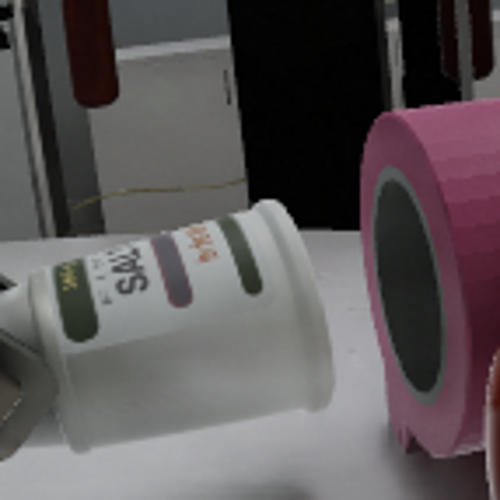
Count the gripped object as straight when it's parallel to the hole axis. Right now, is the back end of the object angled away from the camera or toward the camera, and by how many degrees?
Toward the camera, 2 degrees
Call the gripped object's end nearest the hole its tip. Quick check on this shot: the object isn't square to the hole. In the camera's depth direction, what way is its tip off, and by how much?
Away from the camera, 2°
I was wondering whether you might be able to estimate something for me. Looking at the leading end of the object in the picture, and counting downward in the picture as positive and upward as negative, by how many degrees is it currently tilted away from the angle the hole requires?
-6°
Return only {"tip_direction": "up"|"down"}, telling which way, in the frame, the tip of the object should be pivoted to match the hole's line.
{"tip_direction": "down"}
